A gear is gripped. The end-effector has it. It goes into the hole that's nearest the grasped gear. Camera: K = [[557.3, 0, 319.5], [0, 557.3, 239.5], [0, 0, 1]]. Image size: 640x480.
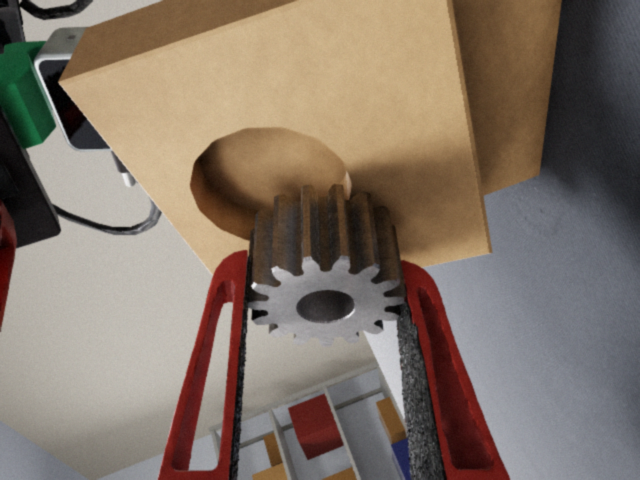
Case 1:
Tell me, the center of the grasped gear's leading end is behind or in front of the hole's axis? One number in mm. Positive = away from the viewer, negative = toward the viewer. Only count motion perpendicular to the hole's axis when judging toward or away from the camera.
15
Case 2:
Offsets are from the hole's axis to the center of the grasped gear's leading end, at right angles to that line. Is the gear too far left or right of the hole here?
right
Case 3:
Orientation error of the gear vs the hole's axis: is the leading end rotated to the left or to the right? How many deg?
left, 1 degree
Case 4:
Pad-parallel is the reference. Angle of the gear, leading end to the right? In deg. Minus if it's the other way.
0
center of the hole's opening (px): (271, 191)
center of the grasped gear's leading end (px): (322, 234)
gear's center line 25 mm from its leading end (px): (326, 305)
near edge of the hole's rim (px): (269, 126)
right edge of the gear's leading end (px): (394, 234)
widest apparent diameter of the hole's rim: 162 px
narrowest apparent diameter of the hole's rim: 116 px
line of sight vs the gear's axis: 49 degrees
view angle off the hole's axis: 44 degrees
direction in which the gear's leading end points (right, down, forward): [-0.03, -0.76, 0.65]
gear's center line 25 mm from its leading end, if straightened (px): (324, 305)
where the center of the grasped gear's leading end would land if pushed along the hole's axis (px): (322, 228)
